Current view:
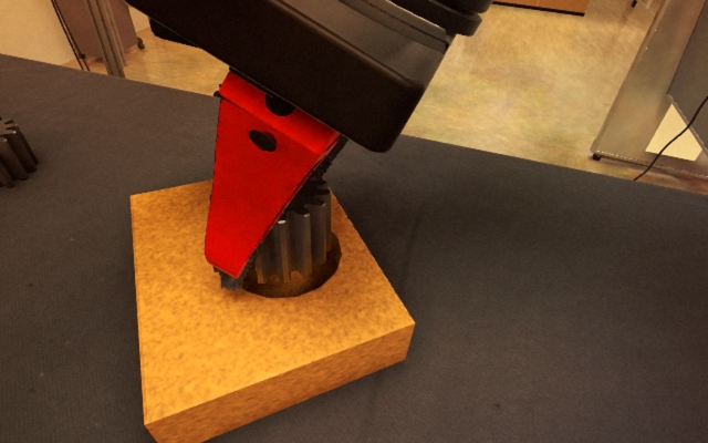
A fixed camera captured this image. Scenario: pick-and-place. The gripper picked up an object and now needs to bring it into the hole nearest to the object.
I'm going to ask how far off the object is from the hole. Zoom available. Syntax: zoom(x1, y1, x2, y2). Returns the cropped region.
zoom(180, 150, 410, 380)
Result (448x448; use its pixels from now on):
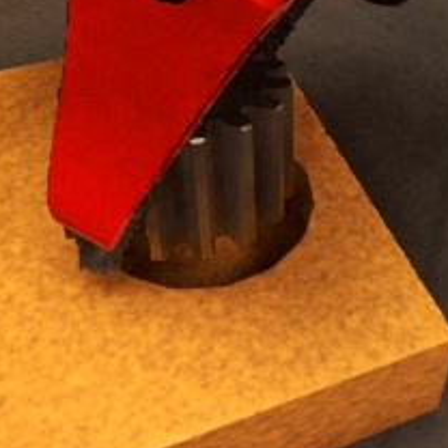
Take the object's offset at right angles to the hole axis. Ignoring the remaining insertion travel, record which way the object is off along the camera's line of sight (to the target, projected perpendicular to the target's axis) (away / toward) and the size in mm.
Toward, 1.7 mm
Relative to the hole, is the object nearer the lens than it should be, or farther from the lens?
Nearer
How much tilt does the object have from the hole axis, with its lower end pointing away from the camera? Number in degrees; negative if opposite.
-10
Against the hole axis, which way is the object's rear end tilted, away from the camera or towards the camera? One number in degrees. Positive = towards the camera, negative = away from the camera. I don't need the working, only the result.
-10
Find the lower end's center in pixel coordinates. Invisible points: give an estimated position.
(188, 192)
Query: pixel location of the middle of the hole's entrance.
(202, 199)
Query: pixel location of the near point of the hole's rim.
(212, 288)
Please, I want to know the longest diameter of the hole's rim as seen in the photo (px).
225 px
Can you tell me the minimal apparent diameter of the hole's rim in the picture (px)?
161 px
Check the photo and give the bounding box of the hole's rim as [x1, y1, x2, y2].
[89, 125, 312, 288]
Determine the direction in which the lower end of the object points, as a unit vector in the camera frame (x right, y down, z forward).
[-0.03, 0.85, 0.53]
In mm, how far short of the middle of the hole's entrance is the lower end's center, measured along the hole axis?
4.3 mm
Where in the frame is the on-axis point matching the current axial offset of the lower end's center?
(201, 184)
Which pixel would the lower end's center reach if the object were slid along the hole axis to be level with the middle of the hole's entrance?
(189, 206)
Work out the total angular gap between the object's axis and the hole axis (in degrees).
10°
